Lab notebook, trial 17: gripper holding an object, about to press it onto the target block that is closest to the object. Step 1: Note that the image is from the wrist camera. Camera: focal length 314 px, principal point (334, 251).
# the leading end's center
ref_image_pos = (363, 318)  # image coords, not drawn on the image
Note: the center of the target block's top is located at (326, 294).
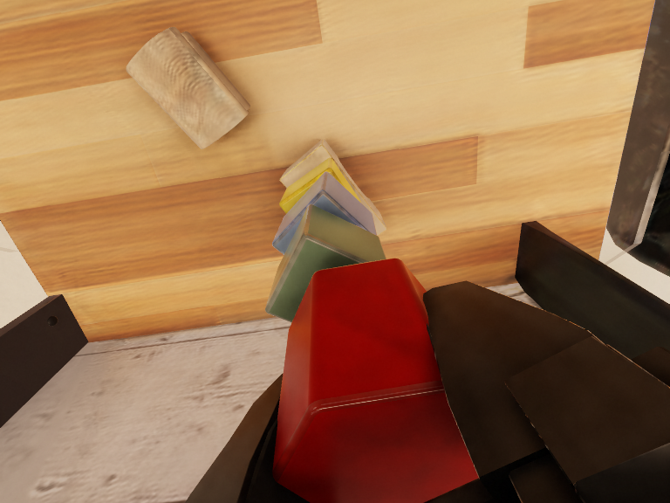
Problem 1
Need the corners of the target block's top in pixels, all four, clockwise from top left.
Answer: (303, 232), (394, 274), (346, 346), (262, 314)

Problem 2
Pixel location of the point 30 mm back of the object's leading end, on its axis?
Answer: (386, 415)

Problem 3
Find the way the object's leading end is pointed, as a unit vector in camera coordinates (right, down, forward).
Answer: [-0.07, -0.45, 0.89]

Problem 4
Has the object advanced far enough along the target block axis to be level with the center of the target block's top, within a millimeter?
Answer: no

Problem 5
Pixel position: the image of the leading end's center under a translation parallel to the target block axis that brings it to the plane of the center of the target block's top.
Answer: (361, 305)

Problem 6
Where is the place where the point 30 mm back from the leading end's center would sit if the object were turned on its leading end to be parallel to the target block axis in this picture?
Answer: (379, 411)

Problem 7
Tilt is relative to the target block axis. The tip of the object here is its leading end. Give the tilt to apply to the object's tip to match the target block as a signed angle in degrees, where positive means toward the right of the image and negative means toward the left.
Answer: +2°

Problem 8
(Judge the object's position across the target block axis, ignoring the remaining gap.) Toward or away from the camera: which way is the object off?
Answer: Away from the camera

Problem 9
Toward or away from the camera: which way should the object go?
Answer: Toward the camera

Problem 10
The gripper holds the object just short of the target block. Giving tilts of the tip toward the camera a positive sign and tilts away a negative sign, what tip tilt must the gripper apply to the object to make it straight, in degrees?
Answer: -3°

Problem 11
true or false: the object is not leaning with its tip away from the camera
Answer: true

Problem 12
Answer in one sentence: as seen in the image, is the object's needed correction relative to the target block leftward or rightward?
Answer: Its needed correction is leftward.

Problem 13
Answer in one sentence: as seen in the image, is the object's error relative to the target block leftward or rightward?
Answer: Its error is rightward.
